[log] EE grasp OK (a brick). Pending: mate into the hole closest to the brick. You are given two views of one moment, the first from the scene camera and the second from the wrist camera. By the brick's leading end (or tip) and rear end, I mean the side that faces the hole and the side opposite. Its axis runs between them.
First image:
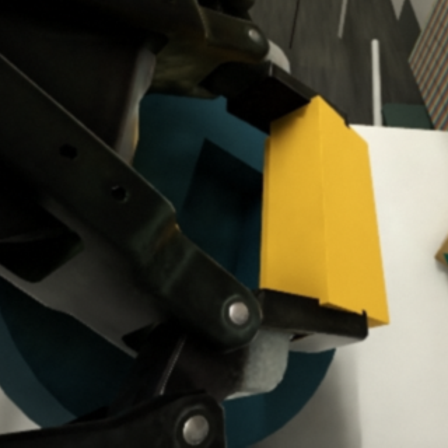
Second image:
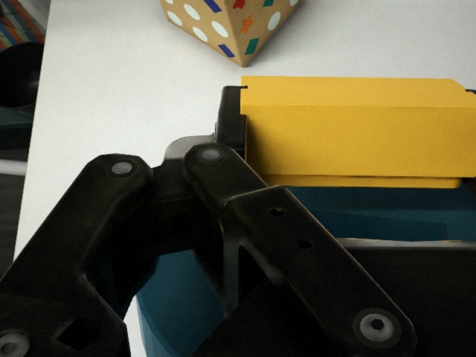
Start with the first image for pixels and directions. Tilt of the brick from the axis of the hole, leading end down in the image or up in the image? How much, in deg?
7 degrees up
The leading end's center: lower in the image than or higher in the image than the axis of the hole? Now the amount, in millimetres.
8 mm lower
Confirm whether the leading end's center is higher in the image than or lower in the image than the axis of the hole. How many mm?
8 mm lower
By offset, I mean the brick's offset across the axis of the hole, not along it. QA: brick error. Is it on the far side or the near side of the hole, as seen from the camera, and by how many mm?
Far side, 7 mm
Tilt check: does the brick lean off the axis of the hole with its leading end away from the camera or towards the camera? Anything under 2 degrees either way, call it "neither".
towards
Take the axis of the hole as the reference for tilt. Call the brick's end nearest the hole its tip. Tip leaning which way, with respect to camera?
Toward the camera.
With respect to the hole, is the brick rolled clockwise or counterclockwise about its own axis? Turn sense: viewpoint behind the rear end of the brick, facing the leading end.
counterclockwise
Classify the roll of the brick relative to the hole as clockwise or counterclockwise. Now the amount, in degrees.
9 degrees counterclockwise
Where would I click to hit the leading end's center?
(288, 226)
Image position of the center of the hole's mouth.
(223, 234)
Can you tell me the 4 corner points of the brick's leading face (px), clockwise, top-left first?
(264, 133), (310, 167), (315, 328), (257, 313)
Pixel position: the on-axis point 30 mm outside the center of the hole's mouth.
(285, 200)
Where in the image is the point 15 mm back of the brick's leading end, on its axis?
(328, 213)
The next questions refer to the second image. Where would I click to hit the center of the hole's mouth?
(340, 245)
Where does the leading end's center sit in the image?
(348, 169)
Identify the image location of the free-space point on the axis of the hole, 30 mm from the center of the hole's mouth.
(350, 159)
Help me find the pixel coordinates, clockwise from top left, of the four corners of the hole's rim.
(242, 203), (445, 223), (462, 297), (222, 269)
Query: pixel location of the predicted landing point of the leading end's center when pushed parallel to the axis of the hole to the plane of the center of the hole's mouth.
(341, 224)
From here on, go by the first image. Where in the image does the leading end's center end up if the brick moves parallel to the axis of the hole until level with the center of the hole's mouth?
(248, 247)
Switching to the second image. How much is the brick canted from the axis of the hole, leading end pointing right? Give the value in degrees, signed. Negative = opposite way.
1
